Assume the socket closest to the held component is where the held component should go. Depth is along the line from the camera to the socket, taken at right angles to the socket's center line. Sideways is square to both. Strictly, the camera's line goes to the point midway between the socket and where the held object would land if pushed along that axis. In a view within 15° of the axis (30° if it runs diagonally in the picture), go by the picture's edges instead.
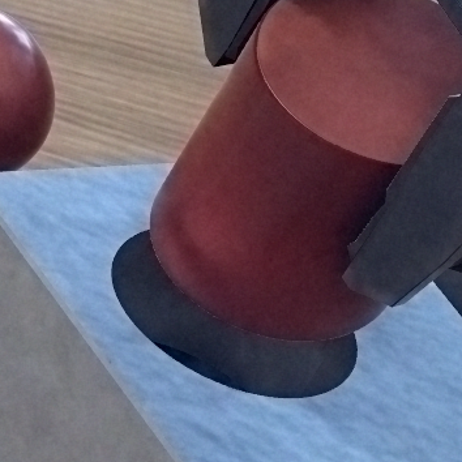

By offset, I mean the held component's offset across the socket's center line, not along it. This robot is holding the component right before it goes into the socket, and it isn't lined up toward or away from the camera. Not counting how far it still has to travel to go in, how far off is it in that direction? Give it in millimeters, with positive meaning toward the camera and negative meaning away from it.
-7.0 mm

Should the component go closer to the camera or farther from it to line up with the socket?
Closer

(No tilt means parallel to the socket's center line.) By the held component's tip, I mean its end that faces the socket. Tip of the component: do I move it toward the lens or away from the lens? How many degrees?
Toward the lens, 11°

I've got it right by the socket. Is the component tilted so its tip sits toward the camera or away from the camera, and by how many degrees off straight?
Tip away from the camera, 11°
